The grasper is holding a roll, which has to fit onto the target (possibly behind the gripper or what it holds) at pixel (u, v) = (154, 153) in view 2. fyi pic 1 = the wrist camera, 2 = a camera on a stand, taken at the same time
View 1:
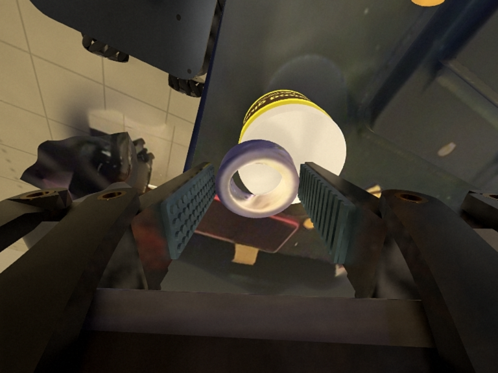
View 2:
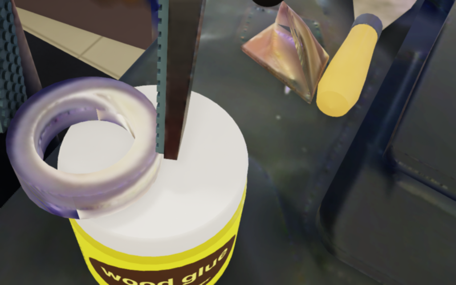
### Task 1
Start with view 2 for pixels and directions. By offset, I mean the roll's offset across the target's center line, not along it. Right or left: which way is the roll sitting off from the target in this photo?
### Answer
left

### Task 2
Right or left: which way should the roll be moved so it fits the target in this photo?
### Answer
right

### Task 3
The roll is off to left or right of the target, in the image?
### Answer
Left
